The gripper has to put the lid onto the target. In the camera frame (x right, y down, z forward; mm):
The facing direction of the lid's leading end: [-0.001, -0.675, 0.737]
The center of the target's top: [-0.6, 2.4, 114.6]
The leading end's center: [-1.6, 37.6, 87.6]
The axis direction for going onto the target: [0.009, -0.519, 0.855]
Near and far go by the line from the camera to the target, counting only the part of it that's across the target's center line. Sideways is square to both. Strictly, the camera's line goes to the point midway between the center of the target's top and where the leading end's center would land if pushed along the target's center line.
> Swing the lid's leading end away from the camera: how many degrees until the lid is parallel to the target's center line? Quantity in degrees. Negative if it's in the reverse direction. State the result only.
11

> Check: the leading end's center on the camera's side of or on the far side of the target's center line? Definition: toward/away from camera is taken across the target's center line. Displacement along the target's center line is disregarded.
Far side

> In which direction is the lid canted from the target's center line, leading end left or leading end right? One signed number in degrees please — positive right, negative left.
-1
